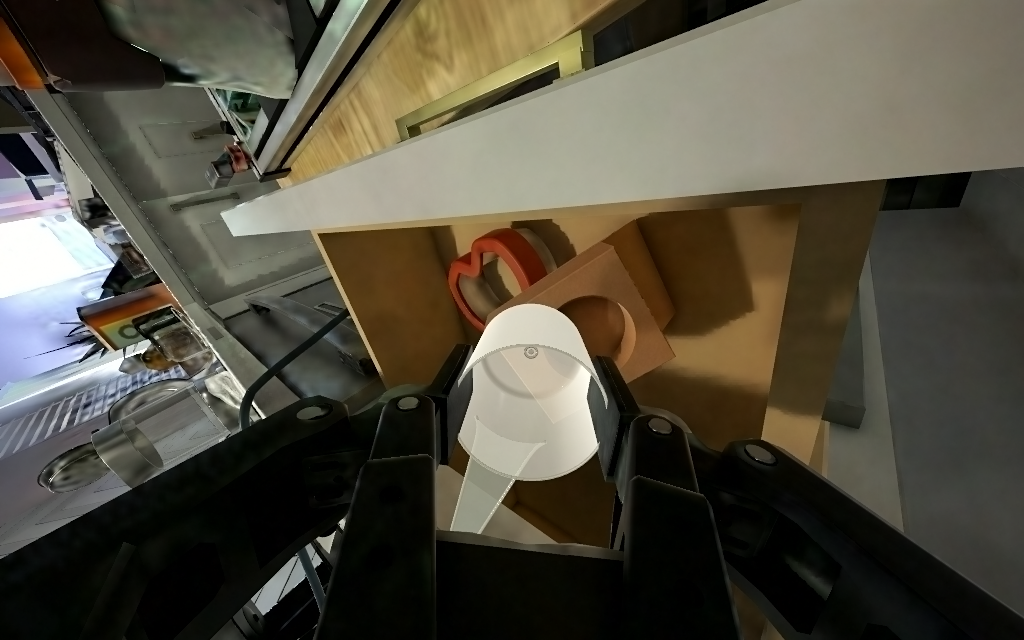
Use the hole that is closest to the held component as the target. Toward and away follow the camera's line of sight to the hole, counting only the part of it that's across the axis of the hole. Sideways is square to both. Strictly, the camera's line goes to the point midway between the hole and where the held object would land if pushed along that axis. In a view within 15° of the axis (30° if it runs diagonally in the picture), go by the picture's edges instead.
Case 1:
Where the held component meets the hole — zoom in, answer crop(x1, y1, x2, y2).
crop(360, 200, 740, 580)
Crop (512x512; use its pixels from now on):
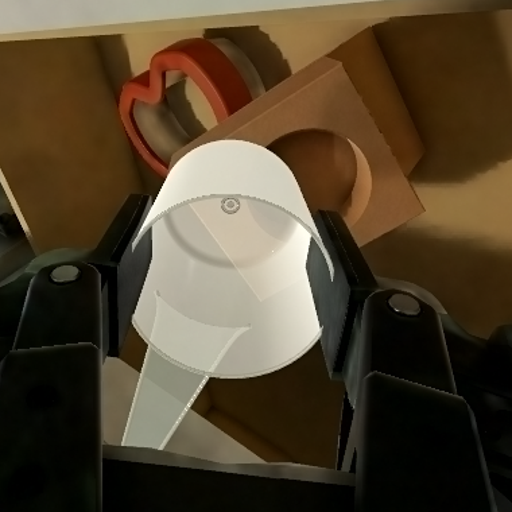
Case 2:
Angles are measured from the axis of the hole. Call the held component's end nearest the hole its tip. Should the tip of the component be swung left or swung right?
It should be swung left.
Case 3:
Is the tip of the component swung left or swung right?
It's swung right.
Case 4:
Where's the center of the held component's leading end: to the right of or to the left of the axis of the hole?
left
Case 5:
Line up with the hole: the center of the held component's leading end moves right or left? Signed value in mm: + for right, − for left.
+27.1
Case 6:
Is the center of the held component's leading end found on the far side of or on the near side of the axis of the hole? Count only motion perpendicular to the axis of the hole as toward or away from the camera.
near side
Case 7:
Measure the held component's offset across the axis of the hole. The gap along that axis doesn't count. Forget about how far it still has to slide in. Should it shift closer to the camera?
No
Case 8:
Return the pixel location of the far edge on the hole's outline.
[325, 242]
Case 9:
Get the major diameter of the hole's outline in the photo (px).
127
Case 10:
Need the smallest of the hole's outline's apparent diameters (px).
114
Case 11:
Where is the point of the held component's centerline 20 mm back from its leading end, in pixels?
[229, 232]
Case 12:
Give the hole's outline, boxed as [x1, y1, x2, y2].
[245, 128, 371, 245]
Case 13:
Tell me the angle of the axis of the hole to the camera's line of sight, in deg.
25
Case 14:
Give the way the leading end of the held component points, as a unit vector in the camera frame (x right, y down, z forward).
[0.07, -0.31, 0.95]
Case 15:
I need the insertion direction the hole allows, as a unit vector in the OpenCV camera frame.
[0.01, -0.31, 0.95]
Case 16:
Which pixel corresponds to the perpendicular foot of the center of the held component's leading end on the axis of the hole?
[323, 216]
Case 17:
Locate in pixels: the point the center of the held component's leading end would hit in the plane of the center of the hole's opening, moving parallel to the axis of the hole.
[227, 178]
